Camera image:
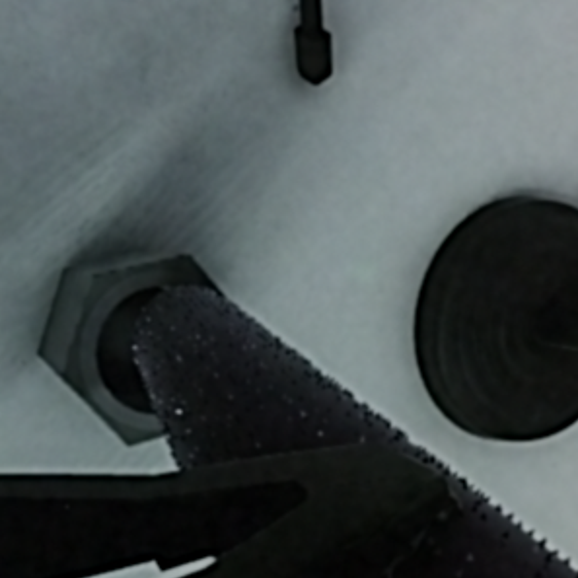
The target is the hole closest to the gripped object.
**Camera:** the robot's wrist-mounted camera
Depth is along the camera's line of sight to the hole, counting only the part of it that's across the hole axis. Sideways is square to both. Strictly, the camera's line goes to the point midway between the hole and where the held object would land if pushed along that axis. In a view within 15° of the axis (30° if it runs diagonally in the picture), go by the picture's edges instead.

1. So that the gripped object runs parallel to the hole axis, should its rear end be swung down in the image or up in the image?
up
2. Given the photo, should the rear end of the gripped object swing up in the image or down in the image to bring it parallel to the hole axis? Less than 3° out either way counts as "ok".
up
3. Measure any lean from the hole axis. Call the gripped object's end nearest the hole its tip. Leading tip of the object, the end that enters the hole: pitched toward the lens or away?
Away
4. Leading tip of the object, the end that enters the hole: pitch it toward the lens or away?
Toward the lens
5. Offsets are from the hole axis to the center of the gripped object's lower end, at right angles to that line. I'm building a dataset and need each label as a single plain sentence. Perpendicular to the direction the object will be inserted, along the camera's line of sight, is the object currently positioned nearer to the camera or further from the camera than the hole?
It is positioned further from the camera.
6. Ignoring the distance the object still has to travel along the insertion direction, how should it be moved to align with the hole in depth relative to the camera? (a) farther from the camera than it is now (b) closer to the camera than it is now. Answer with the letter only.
b
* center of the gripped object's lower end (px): [186, 337]
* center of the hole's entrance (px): [159, 350]
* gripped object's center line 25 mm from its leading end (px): [202, 358]
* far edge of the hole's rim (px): [213, 374]
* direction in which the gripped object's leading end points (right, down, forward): [-0.16, -0.24, 0.96]
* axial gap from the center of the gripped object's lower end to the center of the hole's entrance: 3.3 mm
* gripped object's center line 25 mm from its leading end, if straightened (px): [215, 349]
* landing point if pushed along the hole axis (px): [182, 336]
